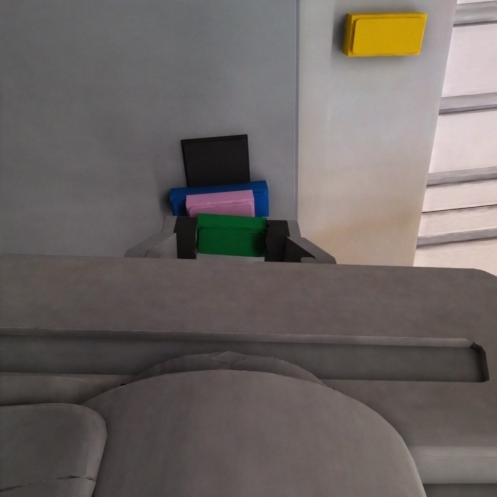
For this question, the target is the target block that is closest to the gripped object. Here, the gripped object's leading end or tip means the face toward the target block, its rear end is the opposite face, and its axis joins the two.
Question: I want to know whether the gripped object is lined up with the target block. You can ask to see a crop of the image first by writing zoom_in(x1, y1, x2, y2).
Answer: zoom_in(170, 140, 310, 280)
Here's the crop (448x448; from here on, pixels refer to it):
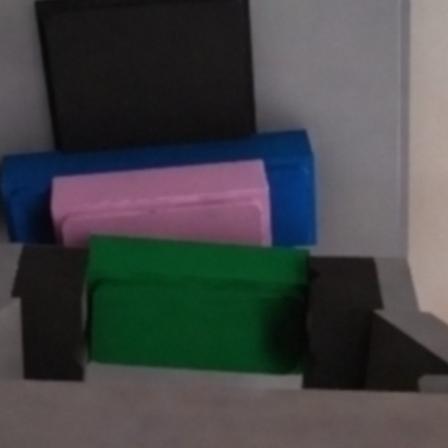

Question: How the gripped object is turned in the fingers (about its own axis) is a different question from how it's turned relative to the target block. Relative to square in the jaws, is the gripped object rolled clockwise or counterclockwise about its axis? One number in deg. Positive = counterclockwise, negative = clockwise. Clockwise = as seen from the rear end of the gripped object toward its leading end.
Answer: -2.1

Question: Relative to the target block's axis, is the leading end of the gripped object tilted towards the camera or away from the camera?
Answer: Towards

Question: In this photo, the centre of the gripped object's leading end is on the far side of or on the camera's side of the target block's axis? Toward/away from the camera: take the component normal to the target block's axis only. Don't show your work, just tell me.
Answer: Far side

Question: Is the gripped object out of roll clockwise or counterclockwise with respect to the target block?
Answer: Clockwise

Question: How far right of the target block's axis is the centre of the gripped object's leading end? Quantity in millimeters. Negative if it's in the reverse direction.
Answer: 4.2

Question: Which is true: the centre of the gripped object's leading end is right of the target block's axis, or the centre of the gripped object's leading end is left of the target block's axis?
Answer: Right

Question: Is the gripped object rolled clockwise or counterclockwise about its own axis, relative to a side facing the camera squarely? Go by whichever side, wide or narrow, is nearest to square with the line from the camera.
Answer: Clockwise
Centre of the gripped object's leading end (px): (197, 287)
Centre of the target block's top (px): (165, 251)
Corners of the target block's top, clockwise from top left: (59, 218), (263, 200), (267, 283), (70, 300)
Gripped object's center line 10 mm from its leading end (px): (196, 325)
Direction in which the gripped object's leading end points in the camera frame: [-0.01, -0.58, 0.82]
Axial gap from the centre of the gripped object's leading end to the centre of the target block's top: 4.3 mm
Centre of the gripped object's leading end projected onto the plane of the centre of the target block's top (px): (195, 272)
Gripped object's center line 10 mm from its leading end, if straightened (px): (201, 323)
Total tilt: 4.8 deg
